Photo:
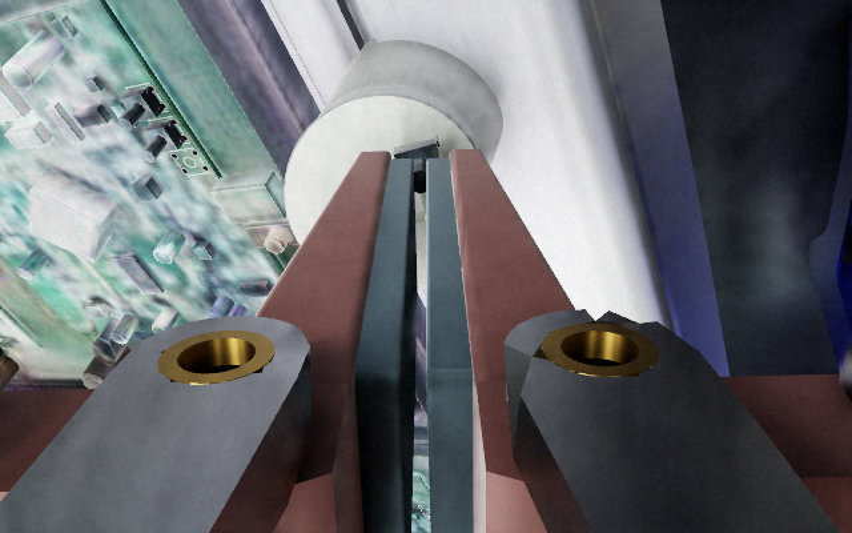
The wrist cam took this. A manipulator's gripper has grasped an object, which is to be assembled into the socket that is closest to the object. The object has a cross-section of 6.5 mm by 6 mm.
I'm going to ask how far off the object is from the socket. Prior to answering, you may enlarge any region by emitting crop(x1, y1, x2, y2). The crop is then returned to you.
crop(280, 10, 540, 270)
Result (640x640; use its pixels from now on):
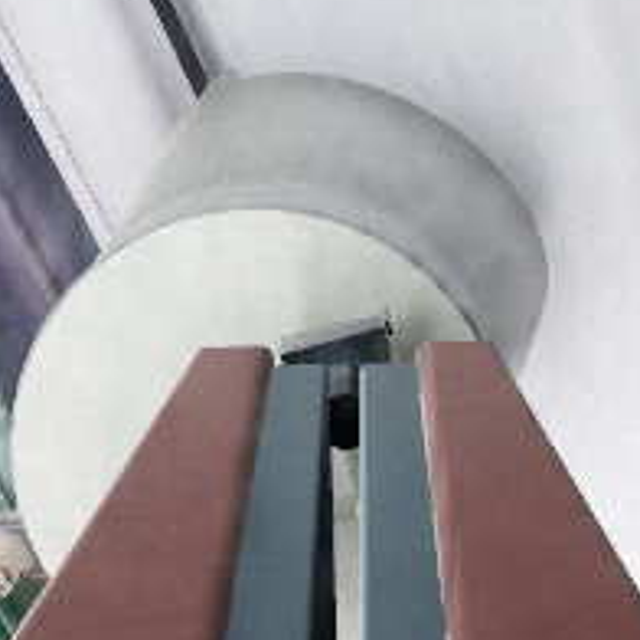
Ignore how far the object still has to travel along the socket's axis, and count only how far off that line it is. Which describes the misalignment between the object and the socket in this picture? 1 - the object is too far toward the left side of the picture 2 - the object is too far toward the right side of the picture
2
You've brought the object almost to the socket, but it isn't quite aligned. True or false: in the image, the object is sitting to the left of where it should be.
False
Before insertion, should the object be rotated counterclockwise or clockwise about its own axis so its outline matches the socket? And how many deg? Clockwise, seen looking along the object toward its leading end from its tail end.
clockwise, 1 degree
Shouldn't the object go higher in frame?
No
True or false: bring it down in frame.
True
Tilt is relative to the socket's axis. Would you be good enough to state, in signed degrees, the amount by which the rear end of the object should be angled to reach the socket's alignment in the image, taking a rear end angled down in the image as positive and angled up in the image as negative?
-6°
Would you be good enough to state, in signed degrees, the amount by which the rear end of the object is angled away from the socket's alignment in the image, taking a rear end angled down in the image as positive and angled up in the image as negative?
+6°
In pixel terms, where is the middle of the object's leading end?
(346, 364)
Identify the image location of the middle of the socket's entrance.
(260, 462)
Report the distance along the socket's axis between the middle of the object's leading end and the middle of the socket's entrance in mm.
Unclear when looking along the axis: roughly 0 to 4 mm. A side view would settle it.
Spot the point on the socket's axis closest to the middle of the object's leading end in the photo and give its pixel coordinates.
(258, 469)
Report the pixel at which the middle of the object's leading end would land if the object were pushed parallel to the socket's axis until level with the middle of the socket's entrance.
(347, 357)
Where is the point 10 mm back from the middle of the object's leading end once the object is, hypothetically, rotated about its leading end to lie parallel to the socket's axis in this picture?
(342, 399)
